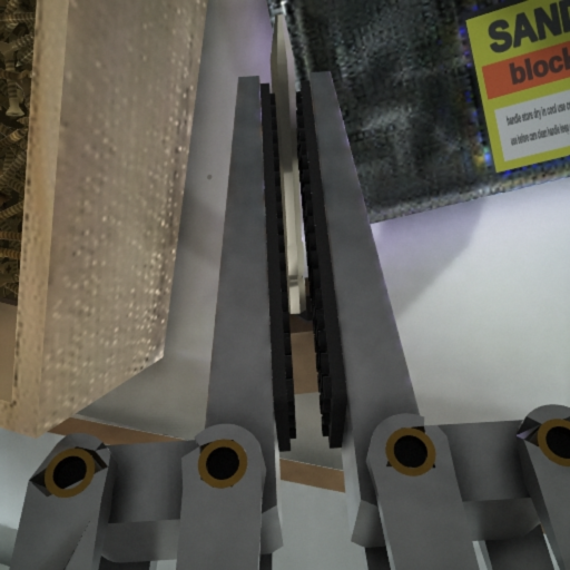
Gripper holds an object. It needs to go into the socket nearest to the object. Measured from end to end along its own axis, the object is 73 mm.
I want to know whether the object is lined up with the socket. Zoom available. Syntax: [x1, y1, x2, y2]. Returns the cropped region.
[210, 200, 350, 340]
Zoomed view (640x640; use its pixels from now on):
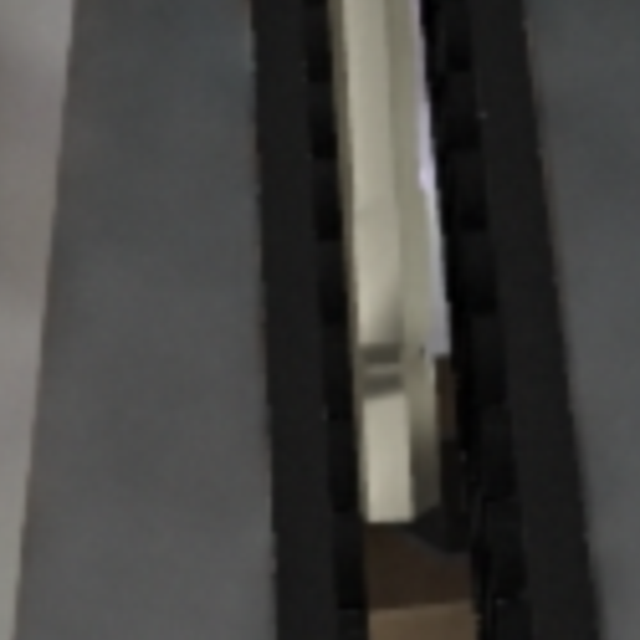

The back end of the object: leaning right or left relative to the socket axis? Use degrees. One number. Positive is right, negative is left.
+5

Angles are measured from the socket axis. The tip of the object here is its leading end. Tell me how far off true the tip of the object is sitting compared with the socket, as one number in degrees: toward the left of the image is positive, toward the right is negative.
5°

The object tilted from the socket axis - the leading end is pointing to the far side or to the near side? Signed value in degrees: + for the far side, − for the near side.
-14

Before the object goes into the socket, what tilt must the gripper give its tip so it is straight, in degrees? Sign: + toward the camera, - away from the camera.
-14°
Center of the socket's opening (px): (472, 492)
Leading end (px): (389, 493)
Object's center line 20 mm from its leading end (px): (373, 189)
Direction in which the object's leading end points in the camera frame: [0.05, 0.86, 0.51]
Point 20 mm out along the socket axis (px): (440, 240)

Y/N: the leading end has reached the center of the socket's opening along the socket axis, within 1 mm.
Yes
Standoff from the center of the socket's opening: 0.8 mm
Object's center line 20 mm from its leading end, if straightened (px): (348, 241)
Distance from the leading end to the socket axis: 4.9 mm
